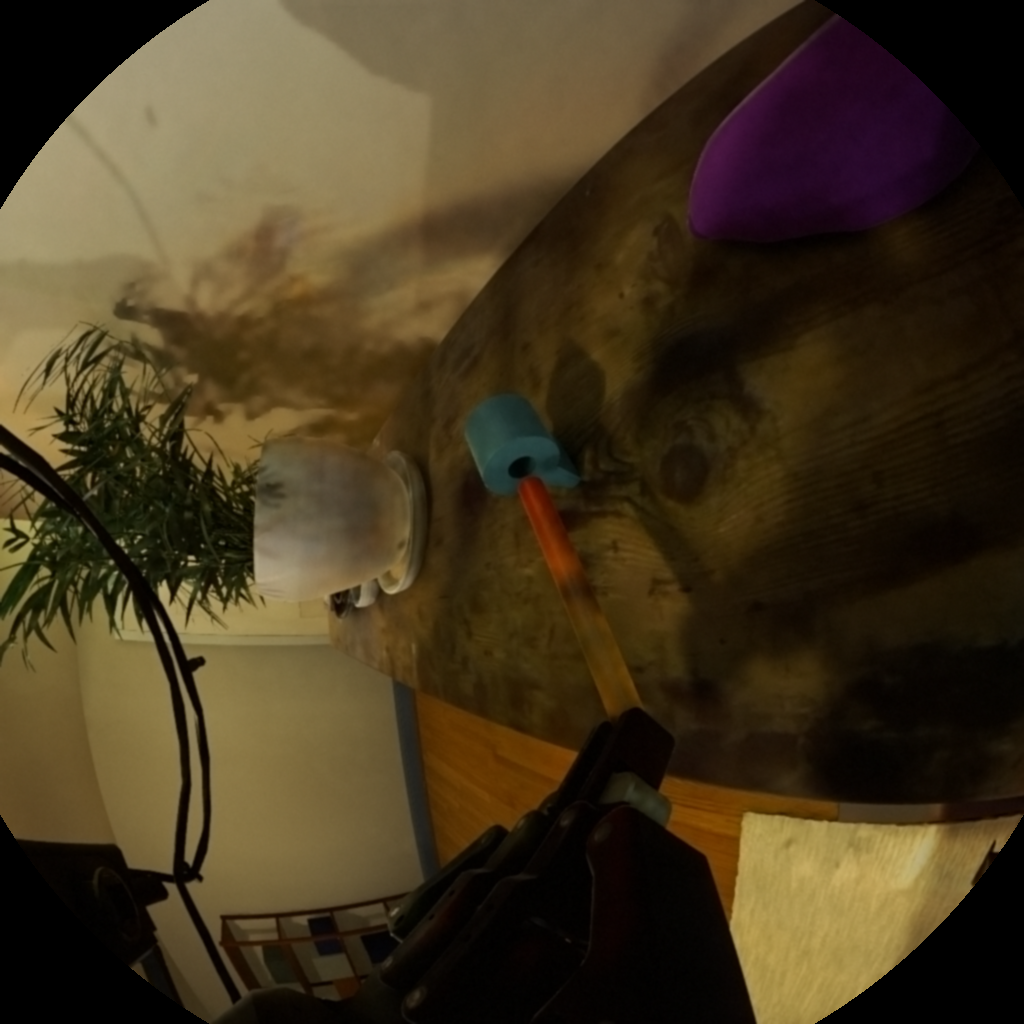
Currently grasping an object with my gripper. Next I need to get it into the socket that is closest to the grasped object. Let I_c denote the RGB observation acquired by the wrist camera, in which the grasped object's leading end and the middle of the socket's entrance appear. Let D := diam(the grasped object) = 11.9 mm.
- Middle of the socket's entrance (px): [522, 467]
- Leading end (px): [529, 482]
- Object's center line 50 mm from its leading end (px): [569, 575]
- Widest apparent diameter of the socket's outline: 31 px
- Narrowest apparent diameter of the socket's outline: 20 px
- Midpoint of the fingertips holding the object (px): [635, 732]
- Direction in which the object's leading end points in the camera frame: [-0.29, -0.76, 0.59]
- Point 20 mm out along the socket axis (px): [538, 499]
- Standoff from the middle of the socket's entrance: 7 mm
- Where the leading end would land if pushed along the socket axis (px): [523, 471]
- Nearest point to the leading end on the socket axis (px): [527, 478]
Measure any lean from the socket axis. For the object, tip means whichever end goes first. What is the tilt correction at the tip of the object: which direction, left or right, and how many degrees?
Left, 2°
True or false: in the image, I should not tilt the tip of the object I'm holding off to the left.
False
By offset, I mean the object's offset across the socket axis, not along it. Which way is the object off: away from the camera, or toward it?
away
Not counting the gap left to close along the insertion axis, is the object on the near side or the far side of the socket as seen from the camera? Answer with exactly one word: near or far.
far
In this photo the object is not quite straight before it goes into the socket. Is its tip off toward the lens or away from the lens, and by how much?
Away from the lens, 2°
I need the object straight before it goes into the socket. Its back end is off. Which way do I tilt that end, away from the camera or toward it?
Away from the camera.
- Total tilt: 3°
